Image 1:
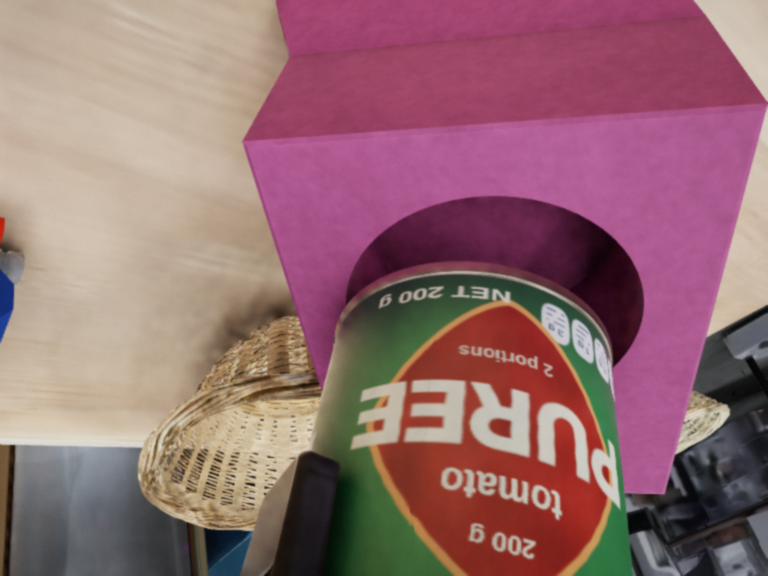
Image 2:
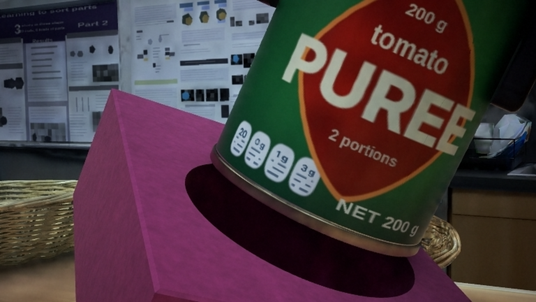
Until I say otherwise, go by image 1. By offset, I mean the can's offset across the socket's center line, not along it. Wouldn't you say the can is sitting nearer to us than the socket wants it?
No
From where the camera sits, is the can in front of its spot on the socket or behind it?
behind
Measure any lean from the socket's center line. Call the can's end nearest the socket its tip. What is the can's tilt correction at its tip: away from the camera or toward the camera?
The tip needs 5° away from the camera.
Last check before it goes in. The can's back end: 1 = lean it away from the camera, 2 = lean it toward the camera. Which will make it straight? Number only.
2
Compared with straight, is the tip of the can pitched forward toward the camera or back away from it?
The tip is pitched forward toward the camera.
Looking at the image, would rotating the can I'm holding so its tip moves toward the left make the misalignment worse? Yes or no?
No
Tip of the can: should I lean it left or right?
Left.
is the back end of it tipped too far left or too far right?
left
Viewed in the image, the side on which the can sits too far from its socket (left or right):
Left
